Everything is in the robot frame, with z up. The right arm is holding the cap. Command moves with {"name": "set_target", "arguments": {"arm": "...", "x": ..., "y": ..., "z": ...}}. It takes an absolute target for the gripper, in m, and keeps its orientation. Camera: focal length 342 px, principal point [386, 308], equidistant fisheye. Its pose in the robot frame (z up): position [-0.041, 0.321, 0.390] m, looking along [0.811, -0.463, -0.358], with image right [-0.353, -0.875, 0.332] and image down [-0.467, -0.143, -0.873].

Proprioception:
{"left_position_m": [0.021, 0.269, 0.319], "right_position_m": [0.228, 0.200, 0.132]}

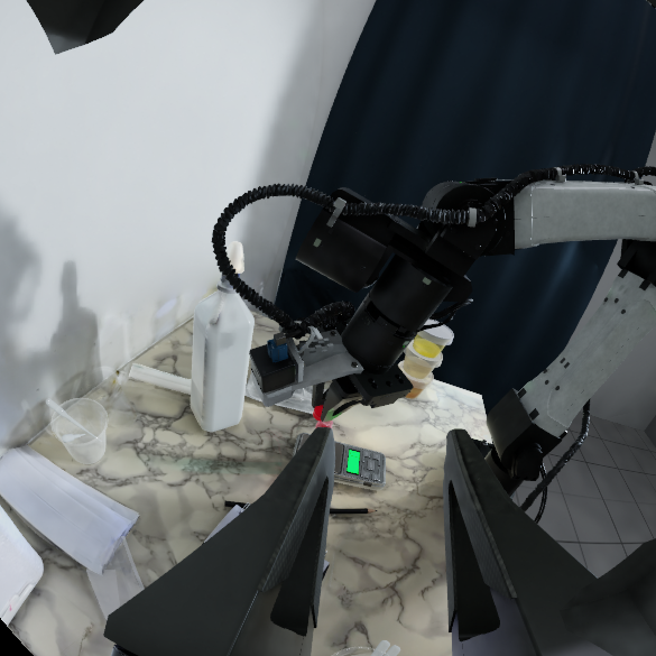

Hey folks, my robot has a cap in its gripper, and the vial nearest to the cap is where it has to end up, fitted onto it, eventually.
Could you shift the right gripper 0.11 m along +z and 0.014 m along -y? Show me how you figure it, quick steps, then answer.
Now at [0.228, 0.200, 0.132]
Move by [0.000, -0.014, 0.110]
x: 0.228 + 0.000 = 0.228
y: 0.200 - 0.014 = 0.186
z: 0.132 + 0.110 = 0.242
So: {"name": "set_target", "arguments": {"arm": "right", "x": 0.228, "y": 0.186, "z": 0.242}}
